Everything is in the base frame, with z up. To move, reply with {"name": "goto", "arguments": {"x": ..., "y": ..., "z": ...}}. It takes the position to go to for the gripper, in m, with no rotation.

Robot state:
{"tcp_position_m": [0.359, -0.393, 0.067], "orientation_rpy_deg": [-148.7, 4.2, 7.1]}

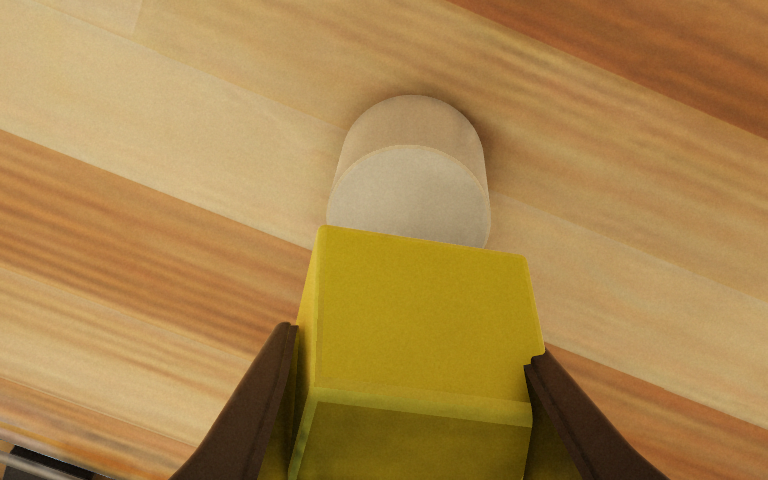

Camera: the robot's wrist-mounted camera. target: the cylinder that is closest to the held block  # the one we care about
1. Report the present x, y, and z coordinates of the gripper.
[0.359, -0.393, 0.067]
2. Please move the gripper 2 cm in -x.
{"name": "goto", "arguments": {"x": 0.339, "y": -0.393, "z": 0.067}}
